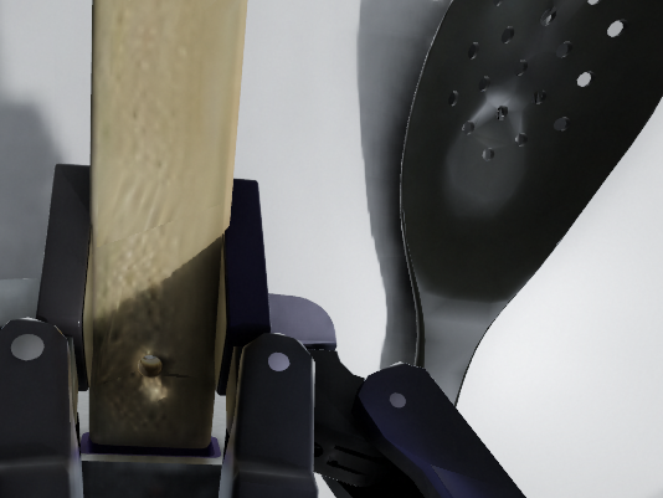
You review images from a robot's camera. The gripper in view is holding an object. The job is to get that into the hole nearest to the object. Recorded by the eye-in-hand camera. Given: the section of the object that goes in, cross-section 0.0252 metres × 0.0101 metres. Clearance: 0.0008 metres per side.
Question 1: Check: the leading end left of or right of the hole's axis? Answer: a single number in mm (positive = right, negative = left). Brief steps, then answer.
Leading end at (150, 438), hole at (150, 444)
Gap along the axis ≈ 1.2 mm
Pushed straight in, it lands at (150, 443)
Its miss has a component of 0.6 px left
Scale that way ≈ 4.72 px/mm
Offset = 0.6 / 4.72 = 0.1 mm
Answer: -0.1
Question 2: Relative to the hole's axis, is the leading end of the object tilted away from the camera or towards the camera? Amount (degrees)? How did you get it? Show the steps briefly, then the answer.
If it were straight, the object would be seen about 69° from end-on
It's seen about 61° from end-on
Its tail end leans 69 - 61 = 8° towards the camera, so its leading end points away from the camera
Answer: Away, 8 degrees
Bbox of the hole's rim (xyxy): [84, 432, 215, 457]
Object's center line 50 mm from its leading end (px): (163, 196)
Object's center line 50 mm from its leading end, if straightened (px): (162, 192)
